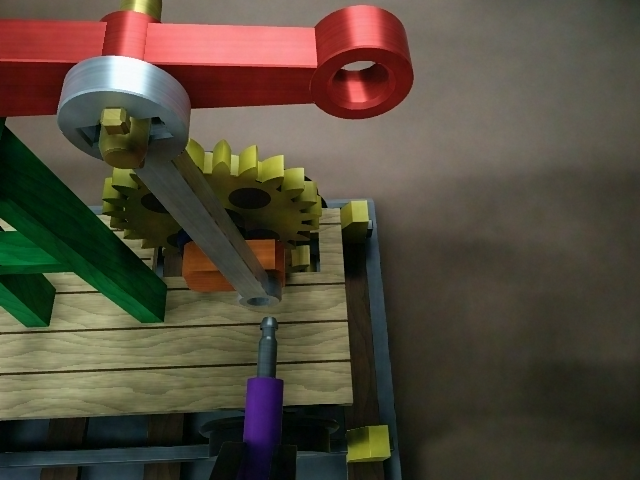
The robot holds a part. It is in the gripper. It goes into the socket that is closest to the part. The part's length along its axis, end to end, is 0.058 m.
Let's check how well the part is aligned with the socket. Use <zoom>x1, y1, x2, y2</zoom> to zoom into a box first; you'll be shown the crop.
<zoom>190, 280, 350, 440</zoom>
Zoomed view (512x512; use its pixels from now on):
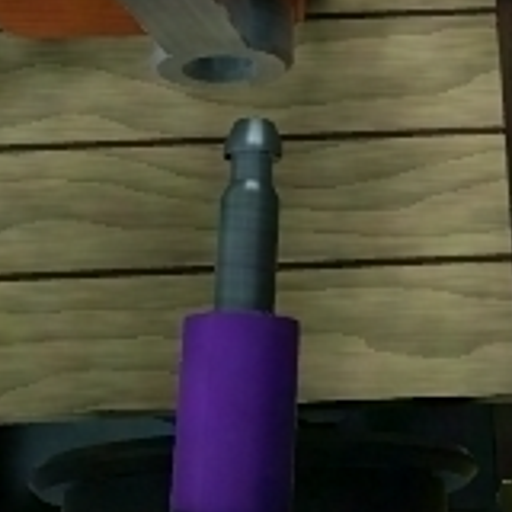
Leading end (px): (254, 122)
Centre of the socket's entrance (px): (221, 68)
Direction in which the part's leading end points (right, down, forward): [0.02, -0.92, 0.40]

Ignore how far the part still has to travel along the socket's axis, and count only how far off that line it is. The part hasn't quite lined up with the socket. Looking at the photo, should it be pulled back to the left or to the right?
It should be pulled back to the left.

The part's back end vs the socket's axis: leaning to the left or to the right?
Left

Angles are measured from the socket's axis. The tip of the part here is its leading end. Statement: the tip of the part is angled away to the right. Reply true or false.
true
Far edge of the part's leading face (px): (254, 129)
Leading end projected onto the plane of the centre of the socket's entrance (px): (254, 63)
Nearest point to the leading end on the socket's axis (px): (221, 127)
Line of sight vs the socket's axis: 71°
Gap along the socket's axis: 6.4 mm
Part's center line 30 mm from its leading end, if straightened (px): (256, 429)
